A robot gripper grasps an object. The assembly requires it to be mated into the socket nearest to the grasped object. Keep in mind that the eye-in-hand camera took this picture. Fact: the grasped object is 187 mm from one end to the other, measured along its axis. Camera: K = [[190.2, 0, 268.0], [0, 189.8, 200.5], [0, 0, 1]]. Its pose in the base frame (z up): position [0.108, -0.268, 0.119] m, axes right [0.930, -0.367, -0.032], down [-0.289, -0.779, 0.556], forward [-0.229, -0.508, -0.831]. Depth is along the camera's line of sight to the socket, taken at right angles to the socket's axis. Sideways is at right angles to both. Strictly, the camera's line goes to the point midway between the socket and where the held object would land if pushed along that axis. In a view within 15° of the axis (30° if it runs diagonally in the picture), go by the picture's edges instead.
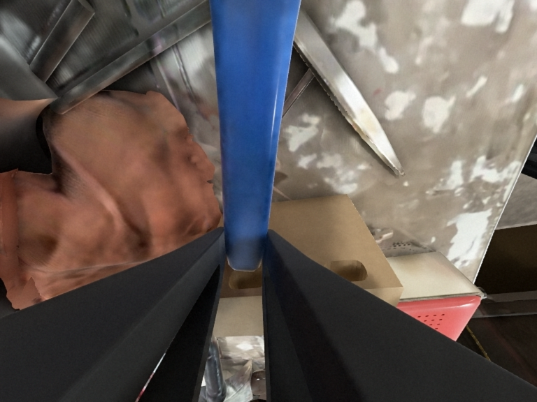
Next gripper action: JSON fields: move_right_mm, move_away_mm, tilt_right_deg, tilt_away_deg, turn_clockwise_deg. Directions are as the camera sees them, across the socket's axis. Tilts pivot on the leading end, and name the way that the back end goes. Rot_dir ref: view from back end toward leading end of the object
{"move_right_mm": -0.5, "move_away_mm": 0.4, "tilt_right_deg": -11, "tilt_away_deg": 13, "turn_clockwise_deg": 0}

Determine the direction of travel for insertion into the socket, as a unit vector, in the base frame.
[-0.22, -0.98, 0.00]

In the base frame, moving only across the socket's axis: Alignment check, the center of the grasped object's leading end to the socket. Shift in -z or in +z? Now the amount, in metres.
0.000 m

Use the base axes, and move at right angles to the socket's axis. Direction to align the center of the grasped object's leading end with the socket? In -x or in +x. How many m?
-x, 0.001 m

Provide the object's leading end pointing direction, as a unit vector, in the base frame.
[-0.47, -0.88, -0.12]

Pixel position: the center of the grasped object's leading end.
(244, 266)

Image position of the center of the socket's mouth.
(247, 277)

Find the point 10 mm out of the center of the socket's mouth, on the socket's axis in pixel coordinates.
(242, 264)

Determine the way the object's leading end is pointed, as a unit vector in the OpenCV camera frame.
[-0.11, 0.75, 0.65]

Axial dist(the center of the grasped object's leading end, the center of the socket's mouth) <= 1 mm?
no

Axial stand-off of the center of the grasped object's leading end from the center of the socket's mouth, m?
0.009 m

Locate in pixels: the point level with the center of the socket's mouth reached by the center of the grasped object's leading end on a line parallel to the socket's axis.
(248, 277)

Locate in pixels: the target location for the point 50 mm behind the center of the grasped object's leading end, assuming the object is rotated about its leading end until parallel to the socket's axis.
(209, 166)
